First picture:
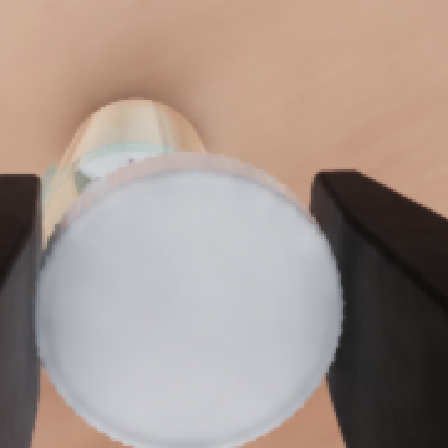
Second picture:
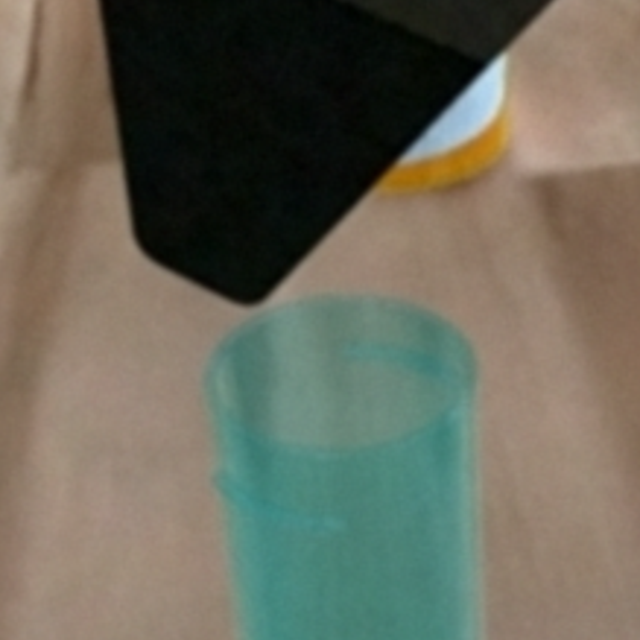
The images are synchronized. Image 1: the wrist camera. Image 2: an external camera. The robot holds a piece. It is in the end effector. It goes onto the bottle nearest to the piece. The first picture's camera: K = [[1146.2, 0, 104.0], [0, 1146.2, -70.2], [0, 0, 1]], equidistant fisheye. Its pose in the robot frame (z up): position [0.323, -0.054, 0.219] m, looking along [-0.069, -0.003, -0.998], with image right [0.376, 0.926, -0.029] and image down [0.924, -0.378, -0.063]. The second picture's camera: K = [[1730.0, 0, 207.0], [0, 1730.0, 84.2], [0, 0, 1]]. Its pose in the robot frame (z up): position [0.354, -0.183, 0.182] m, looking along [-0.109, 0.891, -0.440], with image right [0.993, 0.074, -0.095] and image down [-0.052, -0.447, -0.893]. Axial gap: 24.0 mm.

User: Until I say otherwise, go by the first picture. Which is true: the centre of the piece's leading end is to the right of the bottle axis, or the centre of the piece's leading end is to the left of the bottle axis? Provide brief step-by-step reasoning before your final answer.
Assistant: Leading end at (185, 293), bottle at (135, 245)
Gap along the axis ≈ 24.0 mm
Pushed straight on, it lands at (176, 239)
Its miss has a component of 41.1 px right
Scale that way ≈ 9.2 px/mm
Offset = 41.1 / 9.2 = 4.5 mm
So: Right

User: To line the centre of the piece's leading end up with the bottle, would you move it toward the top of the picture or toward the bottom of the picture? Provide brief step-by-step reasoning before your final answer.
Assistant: Leading end at (185, 293), bottle at (135, 245)
Gap along the axis ≈ 24.0 mm
Pushed straight on, it lands at (176, 239)
Its miss has a component of 6.2 px toward the top of the picture
Scale that way ≈ 8.89 px/mm
Offset = 6.2 / 8.89 = 0.7 mm
So: Down

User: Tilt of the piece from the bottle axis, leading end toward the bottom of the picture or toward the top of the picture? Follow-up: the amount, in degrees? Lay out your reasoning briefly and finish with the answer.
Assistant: Leading end at (185, 293)
10 mm back along its center line: (192, 334)
If it were straight, that would be at (190, 324)
The difference has a component of 9.7 px toward the bottom of the picture
At about 11.8 px/mm, that's 9.7 / 11.8 = 0.8 mm
Its tail end leans asin(0.8 / 10) = 5° that way, so its leading end points toward the top of the picture
So: Up, 5°
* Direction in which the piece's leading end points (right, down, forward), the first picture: [0.01, -0.02, 1.00]
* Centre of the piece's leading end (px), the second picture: (334, 88)
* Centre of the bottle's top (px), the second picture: (339, 369)
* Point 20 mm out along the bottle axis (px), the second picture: (324, 160)
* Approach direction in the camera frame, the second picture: [0.09, 0.89, 0.44]
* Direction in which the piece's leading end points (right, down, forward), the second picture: [0.01, 0.89, 0.46]
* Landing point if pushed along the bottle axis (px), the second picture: (352, 338)

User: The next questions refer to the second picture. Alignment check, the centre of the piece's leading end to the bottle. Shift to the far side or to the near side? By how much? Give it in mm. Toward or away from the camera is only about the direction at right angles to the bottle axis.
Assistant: Near side, 4.4 mm
